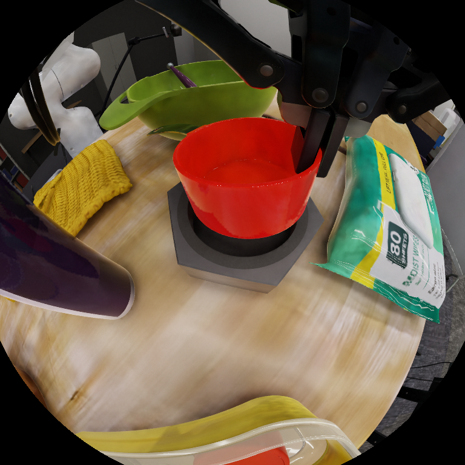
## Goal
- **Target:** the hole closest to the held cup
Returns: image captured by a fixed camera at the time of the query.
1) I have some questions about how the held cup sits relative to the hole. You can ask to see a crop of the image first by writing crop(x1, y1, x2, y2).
crop(140, 40, 390, 290)
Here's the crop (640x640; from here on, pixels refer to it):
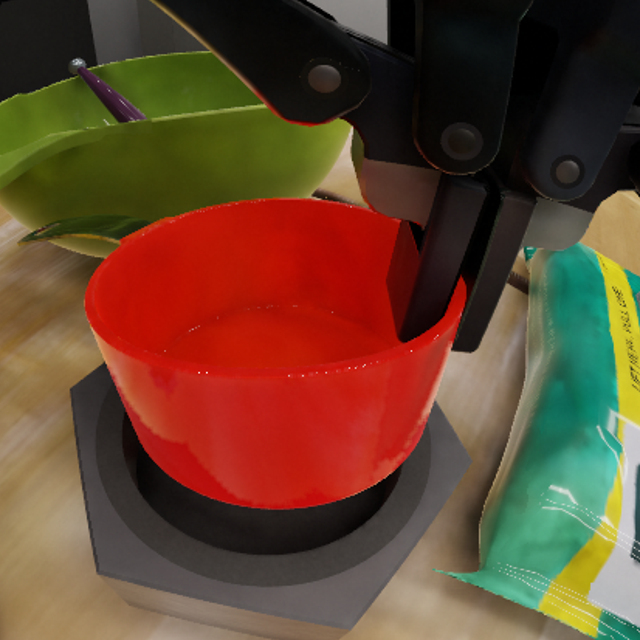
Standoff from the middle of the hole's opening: 14 mm
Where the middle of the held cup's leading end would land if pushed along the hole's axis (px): (276, 422)

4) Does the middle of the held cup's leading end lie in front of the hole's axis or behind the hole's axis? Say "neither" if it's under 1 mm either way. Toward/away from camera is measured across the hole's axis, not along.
In front

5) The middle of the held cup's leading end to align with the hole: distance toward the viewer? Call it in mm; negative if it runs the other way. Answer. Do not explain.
-2
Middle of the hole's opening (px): (265, 417)

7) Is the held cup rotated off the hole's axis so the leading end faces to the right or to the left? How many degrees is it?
Right, 6°

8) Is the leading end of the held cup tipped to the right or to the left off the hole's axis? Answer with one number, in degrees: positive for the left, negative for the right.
-6

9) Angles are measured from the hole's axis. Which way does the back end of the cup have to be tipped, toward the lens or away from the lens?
Toward the lens
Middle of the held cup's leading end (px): (279, 388)
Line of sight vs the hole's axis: 37°
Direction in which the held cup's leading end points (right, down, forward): [0.10, 0.57, 0.82]
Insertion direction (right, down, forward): [0.01, 0.46, 0.89]
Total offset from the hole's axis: 3 mm
